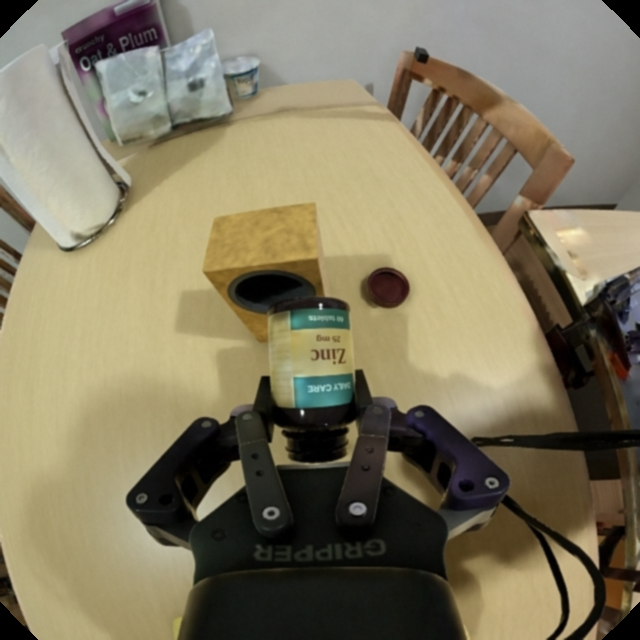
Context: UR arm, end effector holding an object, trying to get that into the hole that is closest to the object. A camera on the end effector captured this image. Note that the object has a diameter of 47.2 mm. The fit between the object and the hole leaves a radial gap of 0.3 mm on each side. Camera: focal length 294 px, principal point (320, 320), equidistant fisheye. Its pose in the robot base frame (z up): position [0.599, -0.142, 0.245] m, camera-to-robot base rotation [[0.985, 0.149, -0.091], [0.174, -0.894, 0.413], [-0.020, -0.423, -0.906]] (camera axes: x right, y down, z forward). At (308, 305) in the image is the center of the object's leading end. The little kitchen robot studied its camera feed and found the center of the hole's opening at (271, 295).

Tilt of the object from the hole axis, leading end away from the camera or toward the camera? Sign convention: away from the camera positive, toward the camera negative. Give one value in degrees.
-15

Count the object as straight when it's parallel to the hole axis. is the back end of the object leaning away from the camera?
yes

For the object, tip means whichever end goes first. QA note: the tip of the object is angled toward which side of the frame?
Left

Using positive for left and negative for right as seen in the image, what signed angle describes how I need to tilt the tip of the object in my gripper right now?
-3°

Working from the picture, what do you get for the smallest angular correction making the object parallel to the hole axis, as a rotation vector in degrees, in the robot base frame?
[-15, -3, -1]

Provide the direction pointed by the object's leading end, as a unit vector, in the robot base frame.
[-0.22, 0.94, 0.27]

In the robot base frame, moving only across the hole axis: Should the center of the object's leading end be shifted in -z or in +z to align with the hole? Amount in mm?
-z, 11.5 mm

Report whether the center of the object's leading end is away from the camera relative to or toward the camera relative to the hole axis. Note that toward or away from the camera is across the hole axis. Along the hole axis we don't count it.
toward

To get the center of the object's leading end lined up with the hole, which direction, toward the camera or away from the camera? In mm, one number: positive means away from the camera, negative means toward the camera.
14.3

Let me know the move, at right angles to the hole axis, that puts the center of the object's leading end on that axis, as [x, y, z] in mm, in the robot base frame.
[-23.5, -5.0, -11.5]

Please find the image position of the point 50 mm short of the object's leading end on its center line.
(313, 392)

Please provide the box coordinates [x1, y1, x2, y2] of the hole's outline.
[234, 274, 308, 312]

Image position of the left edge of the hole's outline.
(234, 295)

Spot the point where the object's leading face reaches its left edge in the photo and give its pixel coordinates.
(269, 306)

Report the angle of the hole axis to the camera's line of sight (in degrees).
60°

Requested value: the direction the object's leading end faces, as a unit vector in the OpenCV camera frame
[-0.06, -0.98, 0.16]

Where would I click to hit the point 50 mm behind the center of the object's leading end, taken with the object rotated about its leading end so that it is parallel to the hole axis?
(310, 391)

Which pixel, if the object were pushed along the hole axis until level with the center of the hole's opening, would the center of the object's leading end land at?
(308, 283)

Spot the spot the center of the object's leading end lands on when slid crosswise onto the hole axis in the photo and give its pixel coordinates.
(270, 315)
